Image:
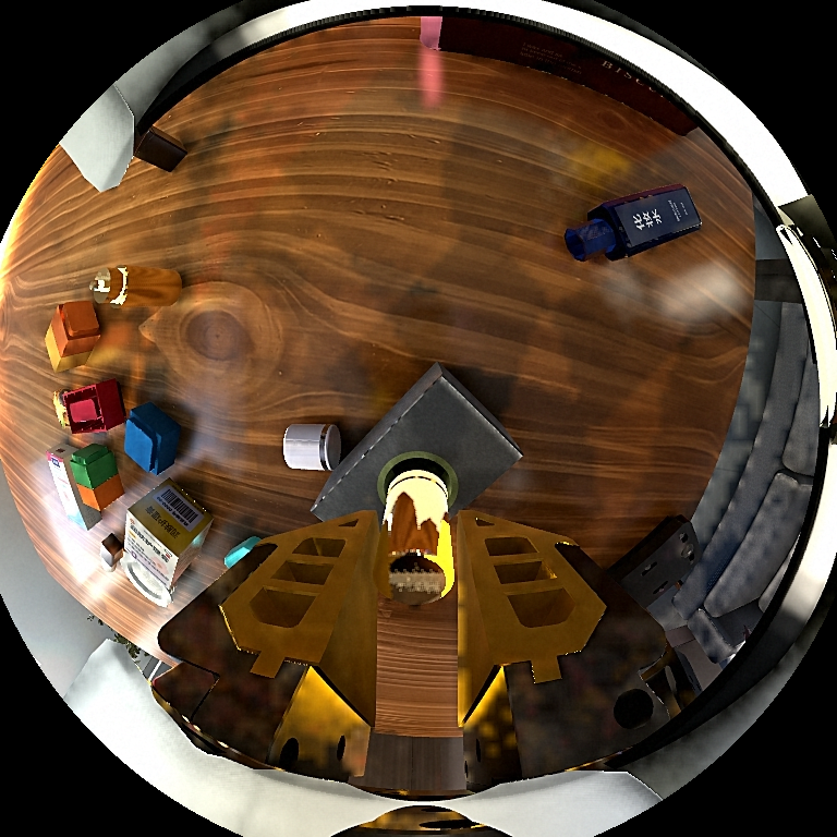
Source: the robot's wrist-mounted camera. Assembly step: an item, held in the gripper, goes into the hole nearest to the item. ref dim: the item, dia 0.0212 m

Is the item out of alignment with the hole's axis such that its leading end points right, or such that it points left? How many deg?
right, 0.3°
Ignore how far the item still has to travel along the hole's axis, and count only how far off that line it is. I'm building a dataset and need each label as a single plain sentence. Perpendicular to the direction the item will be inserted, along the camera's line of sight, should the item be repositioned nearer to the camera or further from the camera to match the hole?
It should be repositioned further from the camera.
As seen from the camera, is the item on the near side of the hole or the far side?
near
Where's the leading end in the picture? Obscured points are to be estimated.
[417, 496]
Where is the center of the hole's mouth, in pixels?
[417, 488]
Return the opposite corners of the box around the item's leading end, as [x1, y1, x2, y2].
[388, 470, 447, 519]
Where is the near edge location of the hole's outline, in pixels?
[418, 457]
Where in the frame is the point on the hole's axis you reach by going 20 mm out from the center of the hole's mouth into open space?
[416, 518]
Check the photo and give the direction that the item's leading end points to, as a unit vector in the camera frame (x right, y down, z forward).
[0.02, -0.31, 0.95]
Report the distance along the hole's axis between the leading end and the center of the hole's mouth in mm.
9.0 mm
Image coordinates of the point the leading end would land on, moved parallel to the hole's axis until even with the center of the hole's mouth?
[417, 484]
